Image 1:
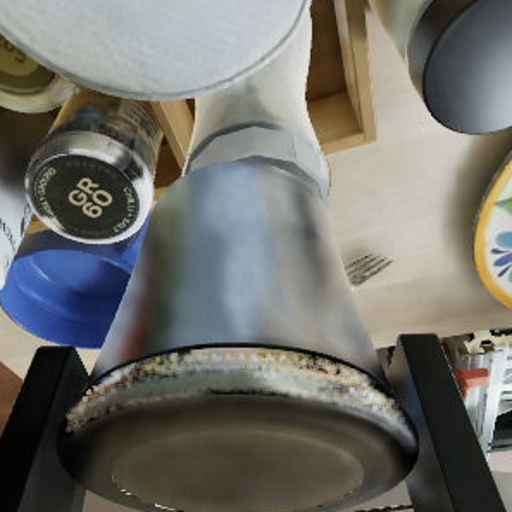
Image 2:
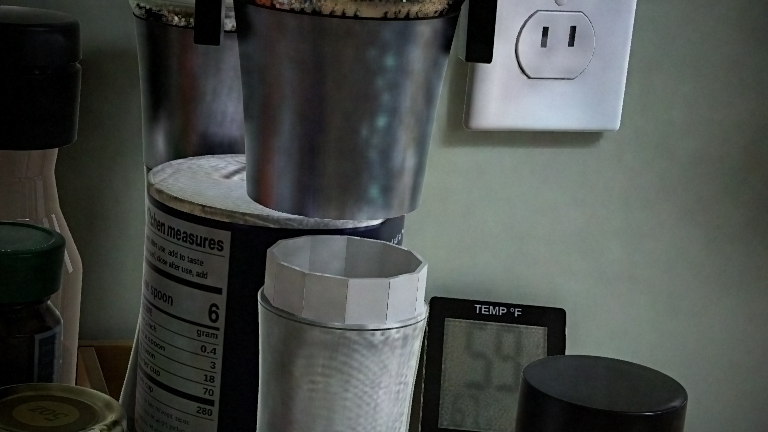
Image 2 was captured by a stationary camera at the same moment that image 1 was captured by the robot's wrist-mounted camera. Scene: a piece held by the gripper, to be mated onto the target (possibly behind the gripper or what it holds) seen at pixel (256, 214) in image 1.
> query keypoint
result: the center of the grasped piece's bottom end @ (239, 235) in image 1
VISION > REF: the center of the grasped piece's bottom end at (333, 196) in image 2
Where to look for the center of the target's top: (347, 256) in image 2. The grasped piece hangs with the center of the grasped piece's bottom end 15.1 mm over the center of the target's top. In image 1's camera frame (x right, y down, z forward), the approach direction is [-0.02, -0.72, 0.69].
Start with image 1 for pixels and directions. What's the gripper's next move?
Shift the piece 5.1 mm right and 5.6 mm away from the camera. Then slide it straight on.
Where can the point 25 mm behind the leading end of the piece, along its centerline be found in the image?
(239, 310)
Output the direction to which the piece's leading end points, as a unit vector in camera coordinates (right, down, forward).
[0.00, -0.74, 0.67]
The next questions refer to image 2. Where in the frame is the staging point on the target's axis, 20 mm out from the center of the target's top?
(353, 185)
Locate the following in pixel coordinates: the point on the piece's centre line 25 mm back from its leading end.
(339, 107)
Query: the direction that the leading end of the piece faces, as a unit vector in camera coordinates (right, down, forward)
[-0.07, 0.96, 0.27]
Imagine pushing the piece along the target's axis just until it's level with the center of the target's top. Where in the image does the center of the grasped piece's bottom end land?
(329, 249)
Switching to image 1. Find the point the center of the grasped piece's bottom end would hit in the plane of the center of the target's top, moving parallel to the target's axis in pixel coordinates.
(239, 200)
